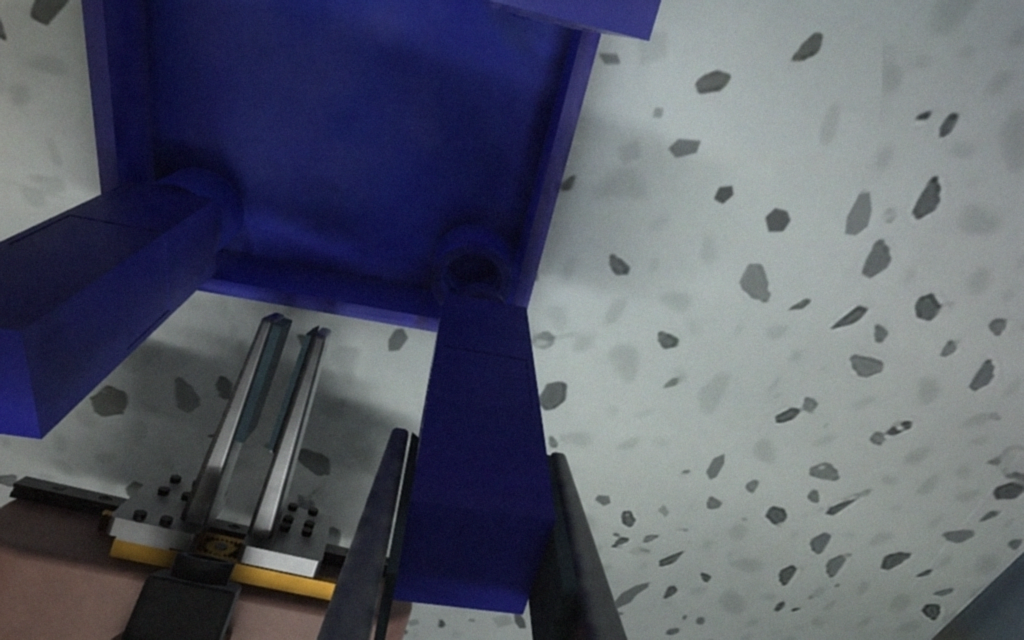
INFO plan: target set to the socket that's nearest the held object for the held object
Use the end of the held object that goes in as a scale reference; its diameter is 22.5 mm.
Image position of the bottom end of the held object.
(478, 305)
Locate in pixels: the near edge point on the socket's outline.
(472, 253)
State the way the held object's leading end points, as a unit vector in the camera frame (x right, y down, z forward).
[-0.04, -0.46, 0.89]
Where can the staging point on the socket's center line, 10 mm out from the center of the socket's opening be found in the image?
(470, 293)
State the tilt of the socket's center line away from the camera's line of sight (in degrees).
24.3°
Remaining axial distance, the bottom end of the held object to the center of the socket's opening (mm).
2.3 mm
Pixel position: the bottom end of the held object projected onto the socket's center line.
(471, 285)
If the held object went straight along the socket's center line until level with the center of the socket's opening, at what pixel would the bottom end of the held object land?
(478, 302)
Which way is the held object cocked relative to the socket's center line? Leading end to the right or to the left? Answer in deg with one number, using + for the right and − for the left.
0.3
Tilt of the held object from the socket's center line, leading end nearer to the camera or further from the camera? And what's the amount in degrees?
further, 0.8°
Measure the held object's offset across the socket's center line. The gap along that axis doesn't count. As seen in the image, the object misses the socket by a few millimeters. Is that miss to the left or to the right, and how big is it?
To the right, 3.2 mm
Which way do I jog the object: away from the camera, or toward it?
toward
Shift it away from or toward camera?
Toward
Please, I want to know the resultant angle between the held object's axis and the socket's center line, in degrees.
0.9°
